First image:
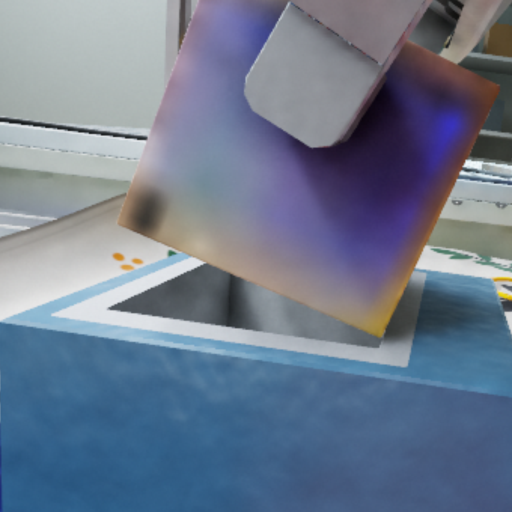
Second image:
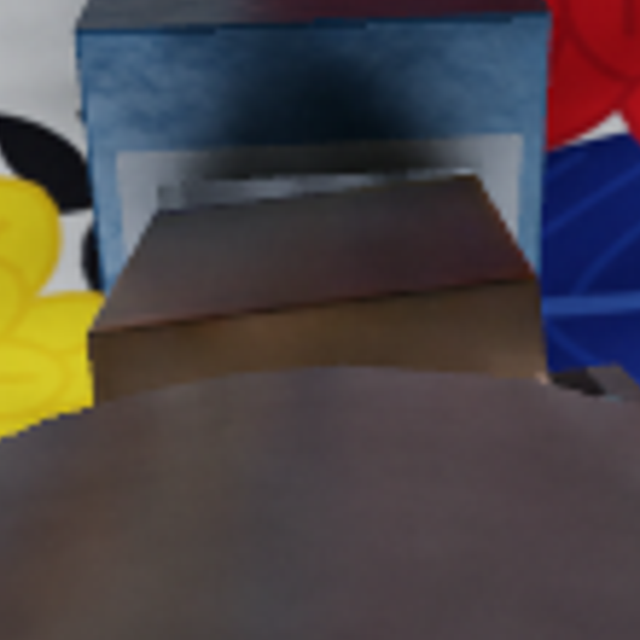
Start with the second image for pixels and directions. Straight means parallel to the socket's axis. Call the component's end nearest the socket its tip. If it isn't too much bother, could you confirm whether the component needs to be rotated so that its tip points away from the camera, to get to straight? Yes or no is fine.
No

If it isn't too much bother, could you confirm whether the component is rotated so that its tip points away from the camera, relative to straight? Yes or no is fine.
Yes

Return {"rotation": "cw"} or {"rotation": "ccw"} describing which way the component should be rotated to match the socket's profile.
{"rotation": "cw"}
